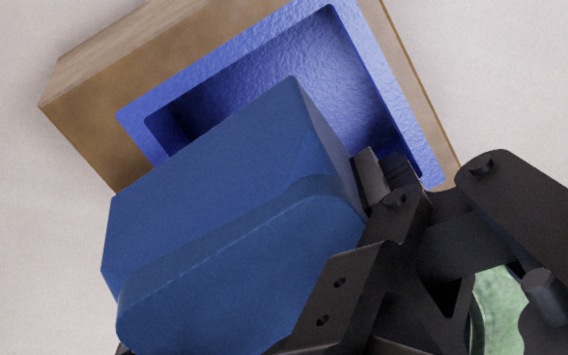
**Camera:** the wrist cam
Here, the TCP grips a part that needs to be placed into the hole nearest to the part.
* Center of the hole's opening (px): (288, 149)
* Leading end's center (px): (261, 215)
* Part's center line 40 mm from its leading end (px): (278, 308)
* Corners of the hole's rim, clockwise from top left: (135, 120), (332, 1), (423, 175), (253, 267)
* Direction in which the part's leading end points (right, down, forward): [-0.14, -0.55, 0.82]
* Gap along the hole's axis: 16.2 mm
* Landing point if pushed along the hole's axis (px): (256, 186)
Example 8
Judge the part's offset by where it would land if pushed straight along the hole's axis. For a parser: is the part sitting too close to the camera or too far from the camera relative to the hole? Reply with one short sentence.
It is too far from the camera.
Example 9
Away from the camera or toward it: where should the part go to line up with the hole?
Toward it
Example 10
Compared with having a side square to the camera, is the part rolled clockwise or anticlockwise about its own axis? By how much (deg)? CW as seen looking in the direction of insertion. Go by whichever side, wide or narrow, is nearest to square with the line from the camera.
Anticlockwise, 26°
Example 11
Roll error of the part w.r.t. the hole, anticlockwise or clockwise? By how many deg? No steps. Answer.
Anticlockwise, 4°
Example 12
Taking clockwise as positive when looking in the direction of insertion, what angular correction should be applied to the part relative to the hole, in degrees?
4°
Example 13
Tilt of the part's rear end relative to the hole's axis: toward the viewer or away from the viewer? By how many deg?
Away, 1°
